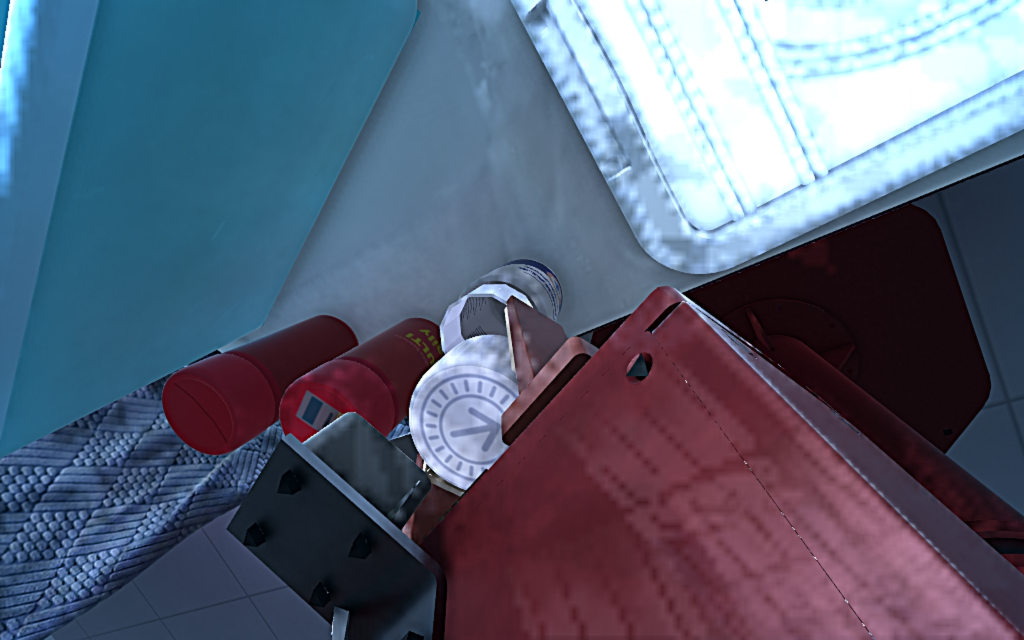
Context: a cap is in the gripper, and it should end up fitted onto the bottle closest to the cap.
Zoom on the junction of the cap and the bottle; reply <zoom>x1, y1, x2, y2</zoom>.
<zoom>380, 230, 670, 520</zoom>
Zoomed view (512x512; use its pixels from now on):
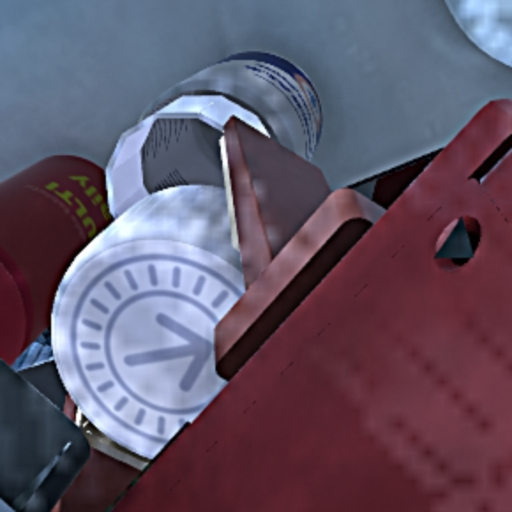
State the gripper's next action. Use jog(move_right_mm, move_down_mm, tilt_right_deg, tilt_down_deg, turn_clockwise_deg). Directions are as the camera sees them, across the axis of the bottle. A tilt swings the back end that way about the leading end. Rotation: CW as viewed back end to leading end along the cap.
jog(-14.2, -10.6, 0, 1, 0)
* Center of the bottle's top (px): (183,192)
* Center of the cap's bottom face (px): (206,295)
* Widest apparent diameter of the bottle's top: 167 px
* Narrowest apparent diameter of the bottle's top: 150 px
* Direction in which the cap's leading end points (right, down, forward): [0.24, -0.25, 0.94]
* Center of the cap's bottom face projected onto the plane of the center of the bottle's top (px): (240,238)
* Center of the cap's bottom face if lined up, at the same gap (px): (138,240)
